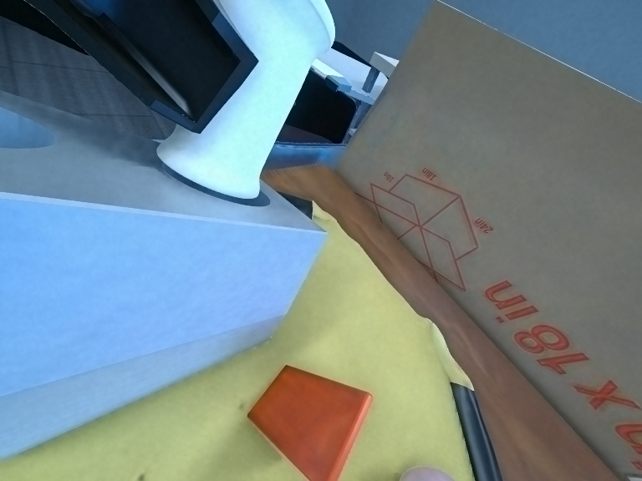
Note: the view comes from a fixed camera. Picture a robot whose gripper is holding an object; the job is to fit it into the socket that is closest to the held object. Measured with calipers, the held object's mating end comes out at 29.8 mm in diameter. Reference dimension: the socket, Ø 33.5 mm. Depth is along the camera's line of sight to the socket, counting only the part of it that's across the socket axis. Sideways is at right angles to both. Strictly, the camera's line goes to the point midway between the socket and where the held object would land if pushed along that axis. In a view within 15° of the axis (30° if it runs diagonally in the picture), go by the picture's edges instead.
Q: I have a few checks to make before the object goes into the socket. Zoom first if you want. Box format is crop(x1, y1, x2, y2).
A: crop(40, 0, 320, 280)
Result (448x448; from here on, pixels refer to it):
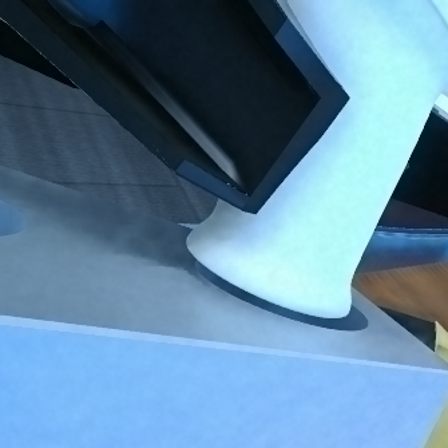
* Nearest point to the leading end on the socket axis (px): [295, 282]

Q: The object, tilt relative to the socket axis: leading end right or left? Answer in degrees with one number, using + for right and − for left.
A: -4

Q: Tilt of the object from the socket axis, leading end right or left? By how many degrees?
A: 4 degrees left

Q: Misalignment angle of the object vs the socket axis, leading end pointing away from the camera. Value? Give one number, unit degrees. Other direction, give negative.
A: 3

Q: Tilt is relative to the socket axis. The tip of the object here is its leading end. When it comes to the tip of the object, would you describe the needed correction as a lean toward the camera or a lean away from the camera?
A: Toward
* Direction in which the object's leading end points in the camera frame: [-0.52, 0.79, 0.32]

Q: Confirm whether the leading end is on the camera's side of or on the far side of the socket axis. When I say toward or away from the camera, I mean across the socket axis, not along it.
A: Camera's side
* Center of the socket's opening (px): [292, 293]
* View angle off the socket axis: 75 degrees
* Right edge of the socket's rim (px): [367, 320]
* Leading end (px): [277, 278]
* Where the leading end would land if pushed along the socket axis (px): [274, 289]
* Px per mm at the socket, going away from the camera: 1.2
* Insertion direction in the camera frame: [-0.44, 0.84, 0.31]
